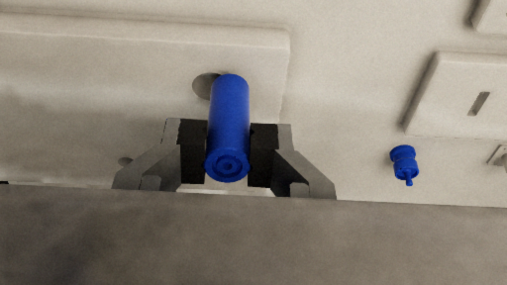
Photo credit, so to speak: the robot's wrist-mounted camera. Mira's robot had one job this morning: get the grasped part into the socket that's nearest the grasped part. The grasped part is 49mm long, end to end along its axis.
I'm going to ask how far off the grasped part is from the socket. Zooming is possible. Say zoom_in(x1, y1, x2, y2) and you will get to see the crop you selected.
zoom_in(90, 10, 330, 250)
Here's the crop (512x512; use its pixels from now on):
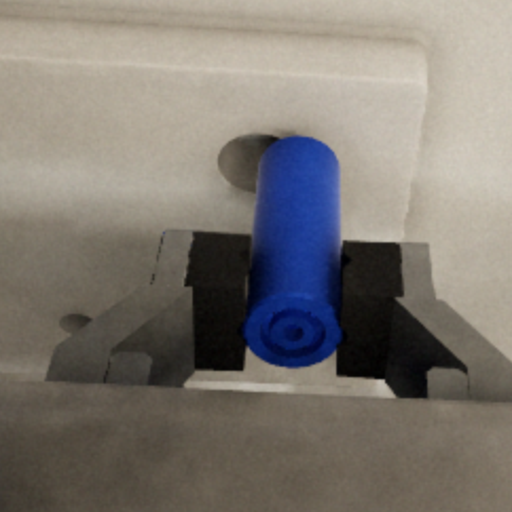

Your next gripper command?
Tilt the grasped part's tail end 13.2° further from the camera, pivoting on its leading end. Shift the grasped part 7.9 mm to the left and 4.2 mm further from the camera. Then guide it straight in.

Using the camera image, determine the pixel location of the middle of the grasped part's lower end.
x=299, y=170

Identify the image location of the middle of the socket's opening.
x=259, y=164

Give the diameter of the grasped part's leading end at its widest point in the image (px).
82 px

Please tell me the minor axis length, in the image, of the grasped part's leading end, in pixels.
69 px

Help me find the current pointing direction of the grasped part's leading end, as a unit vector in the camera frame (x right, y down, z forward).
[-0.01, -0.62, 0.79]

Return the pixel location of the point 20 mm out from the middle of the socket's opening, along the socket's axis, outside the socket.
x=253, y=239

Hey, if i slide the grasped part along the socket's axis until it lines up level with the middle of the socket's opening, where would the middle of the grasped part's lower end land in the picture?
x=300, y=152

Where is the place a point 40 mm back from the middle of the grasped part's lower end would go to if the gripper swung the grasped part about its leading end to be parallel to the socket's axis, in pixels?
x=291, y=334

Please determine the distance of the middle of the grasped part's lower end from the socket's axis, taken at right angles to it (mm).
9.0 mm
